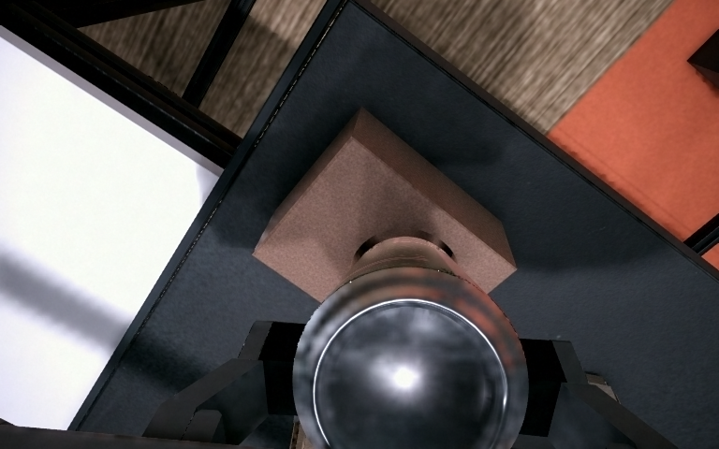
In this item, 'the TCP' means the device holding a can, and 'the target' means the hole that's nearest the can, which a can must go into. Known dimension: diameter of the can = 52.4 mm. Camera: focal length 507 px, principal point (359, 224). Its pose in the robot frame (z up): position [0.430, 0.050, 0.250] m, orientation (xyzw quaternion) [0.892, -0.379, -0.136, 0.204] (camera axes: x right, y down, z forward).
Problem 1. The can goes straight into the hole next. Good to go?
Not yet. Swing the can's back end 26.1° away from the camera, pivoting on its leading end. Shift the can 0.7 mm left. Then guide it straight in.

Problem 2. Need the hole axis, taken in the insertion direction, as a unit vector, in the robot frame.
[0.00, 0.00, -1.00]

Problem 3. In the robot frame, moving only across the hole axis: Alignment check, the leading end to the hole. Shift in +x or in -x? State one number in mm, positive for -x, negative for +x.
+0.3

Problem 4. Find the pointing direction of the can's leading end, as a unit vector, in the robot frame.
[-0.32, -0.30, -0.90]

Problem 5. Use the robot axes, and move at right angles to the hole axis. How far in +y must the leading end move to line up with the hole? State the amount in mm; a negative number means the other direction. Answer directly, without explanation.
+0.7

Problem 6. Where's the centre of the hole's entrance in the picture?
(404, 276)

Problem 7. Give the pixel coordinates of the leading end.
(405, 291)

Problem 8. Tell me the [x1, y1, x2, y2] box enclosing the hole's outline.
[350, 228, 460, 320]

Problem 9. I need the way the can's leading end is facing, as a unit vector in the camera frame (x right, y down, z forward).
[0.08, -0.03, 1.00]

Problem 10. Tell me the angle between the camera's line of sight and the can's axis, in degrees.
9.2°

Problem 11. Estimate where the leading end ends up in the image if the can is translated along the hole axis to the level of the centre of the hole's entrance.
(405, 277)

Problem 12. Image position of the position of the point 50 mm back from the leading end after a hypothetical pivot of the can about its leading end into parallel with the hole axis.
(404, 367)

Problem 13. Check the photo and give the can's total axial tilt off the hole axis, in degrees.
26.1°
